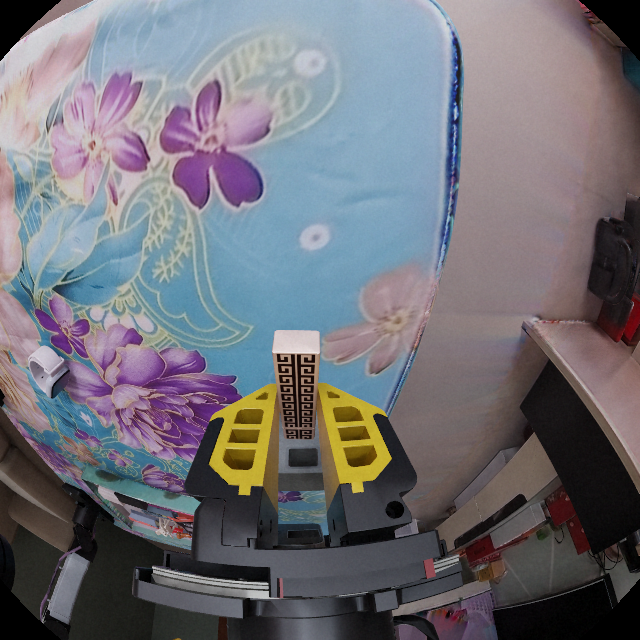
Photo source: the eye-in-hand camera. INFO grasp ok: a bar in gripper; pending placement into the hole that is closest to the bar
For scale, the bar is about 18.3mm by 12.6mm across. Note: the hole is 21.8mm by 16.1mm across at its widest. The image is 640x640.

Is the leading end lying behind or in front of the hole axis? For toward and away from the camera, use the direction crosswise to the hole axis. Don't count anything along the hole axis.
In front

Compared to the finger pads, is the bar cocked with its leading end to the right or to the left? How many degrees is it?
Right, 0.3 degrees

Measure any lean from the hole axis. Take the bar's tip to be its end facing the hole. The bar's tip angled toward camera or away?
away

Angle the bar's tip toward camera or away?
toward

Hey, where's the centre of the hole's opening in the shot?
[303, 457]

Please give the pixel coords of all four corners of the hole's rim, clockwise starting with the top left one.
[288, 448], [317, 448], [318, 466], [288, 466]

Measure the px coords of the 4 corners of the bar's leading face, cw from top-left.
[284, 421], [313, 422], [313, 440], [283, 439]

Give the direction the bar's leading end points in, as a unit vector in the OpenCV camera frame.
[-0.04, 0.74, 0.67]

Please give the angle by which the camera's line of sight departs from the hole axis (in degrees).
29.9 degrees

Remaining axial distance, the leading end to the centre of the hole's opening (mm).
45.5 mm

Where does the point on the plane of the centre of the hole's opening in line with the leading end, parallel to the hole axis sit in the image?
[301, 465]

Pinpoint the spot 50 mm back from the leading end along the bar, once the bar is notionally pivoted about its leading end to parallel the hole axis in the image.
[296, 371]

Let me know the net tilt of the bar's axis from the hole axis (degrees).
9.8 degrees
